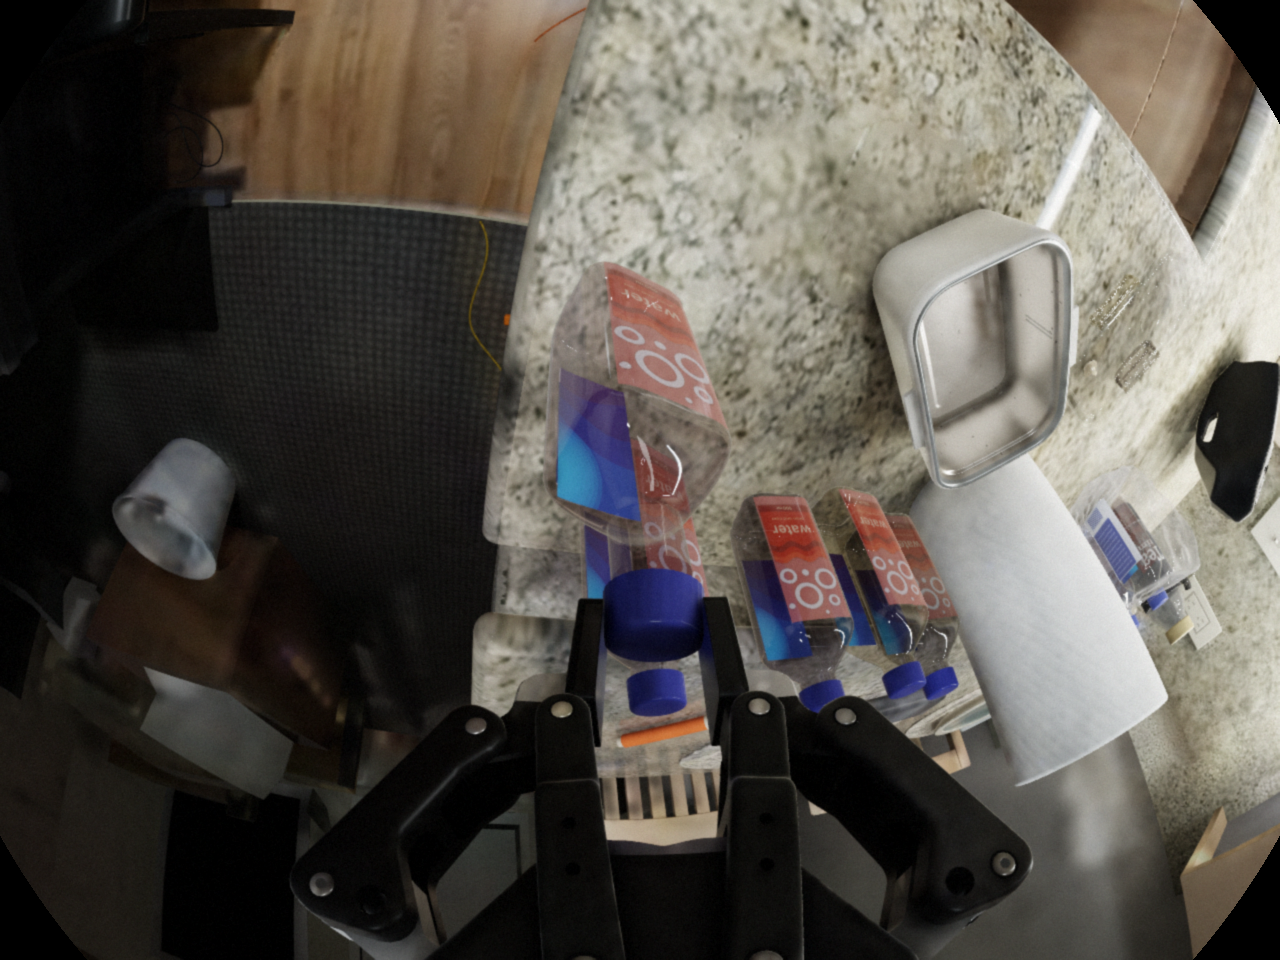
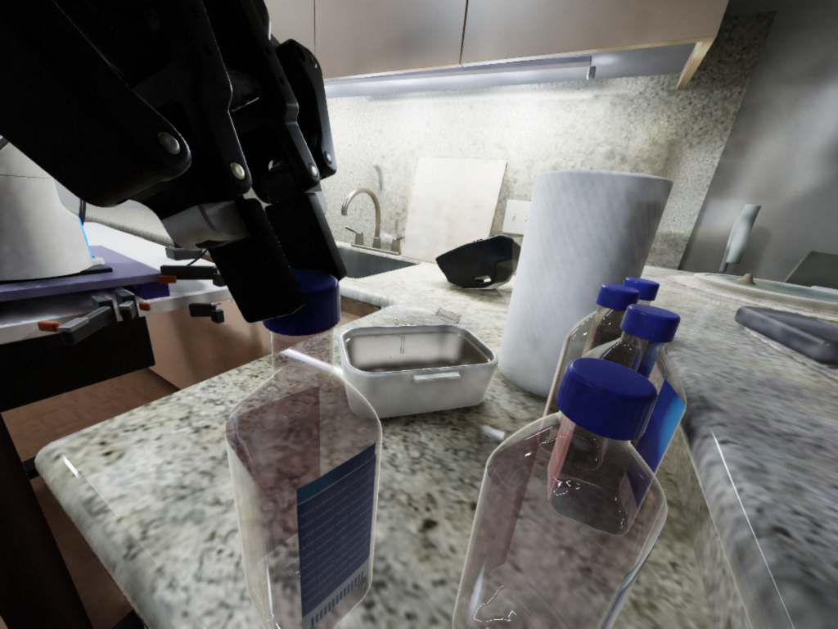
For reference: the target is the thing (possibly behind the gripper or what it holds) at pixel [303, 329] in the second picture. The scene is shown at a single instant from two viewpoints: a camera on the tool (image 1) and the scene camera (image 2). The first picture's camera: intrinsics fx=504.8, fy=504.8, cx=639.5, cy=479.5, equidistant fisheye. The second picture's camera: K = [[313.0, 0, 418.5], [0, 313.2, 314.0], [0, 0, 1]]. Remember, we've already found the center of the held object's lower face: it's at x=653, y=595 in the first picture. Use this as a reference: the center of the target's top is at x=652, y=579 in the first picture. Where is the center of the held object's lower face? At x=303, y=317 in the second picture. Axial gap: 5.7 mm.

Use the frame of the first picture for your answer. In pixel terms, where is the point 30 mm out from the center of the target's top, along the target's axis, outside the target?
x=664, y=667
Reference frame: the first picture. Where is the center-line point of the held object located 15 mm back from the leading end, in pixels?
x=654, y=639
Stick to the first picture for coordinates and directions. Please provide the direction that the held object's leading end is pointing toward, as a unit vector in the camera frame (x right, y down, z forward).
[0.00, -0.74, 0.67]
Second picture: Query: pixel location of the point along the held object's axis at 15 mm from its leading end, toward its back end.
x=300, y=284
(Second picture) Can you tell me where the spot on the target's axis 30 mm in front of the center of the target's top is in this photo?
x=301, y=260
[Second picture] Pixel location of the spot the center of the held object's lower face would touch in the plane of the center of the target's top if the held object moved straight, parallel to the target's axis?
x=303, y=329
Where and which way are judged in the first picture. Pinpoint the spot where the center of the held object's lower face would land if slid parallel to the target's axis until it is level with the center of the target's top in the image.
x=651, y=579
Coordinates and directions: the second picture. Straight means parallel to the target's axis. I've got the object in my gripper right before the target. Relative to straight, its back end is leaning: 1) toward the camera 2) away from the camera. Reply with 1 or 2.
1
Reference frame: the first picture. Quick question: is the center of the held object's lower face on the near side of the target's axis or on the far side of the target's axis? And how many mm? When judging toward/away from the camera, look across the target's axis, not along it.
0 mm
